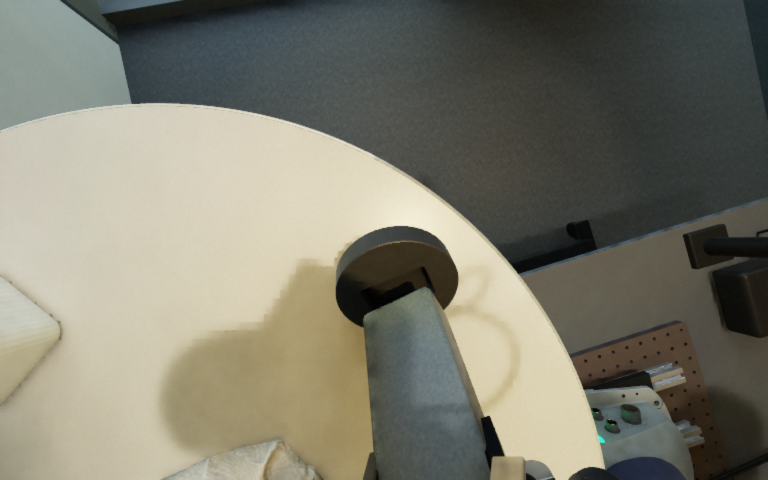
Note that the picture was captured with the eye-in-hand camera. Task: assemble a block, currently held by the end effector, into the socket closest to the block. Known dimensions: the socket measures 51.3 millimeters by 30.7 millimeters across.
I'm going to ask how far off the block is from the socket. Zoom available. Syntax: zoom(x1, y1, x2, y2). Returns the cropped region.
zoom(240, 140, 580, 480)
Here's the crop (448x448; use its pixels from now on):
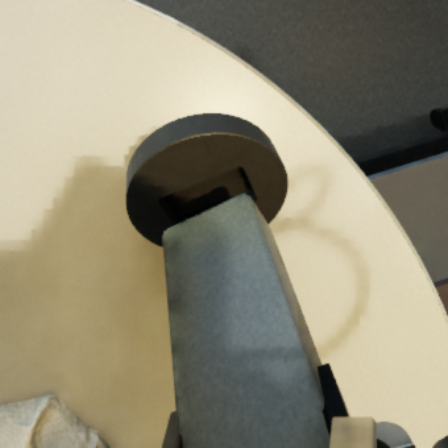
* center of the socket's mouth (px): [208, 200]
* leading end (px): [215, 225]
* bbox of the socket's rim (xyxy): [156, 165, 258, 231]
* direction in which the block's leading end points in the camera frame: [-0.12, -0.56, 0.82]
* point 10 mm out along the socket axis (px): [211, 213]
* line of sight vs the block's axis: 48.8 degrees
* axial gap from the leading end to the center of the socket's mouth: 22.5 mm
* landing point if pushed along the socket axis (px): [208, 195]
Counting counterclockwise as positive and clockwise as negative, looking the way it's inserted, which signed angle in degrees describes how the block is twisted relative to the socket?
5.3°
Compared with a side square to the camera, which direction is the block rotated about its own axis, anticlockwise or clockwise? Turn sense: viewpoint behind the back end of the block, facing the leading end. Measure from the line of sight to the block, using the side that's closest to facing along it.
anticlockwise
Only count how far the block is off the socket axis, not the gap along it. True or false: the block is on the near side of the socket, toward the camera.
True
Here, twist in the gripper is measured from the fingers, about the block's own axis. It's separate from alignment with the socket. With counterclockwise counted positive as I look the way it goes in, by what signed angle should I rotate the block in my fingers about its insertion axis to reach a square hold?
-6.1°
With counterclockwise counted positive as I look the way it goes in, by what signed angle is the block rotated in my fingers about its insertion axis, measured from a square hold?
6.1°
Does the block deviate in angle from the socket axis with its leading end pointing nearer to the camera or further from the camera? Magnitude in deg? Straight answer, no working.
further, 0.8 degrees
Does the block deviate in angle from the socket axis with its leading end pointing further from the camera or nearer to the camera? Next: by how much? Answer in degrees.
further, 0.8 degrees
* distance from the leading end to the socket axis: 3.7 mm
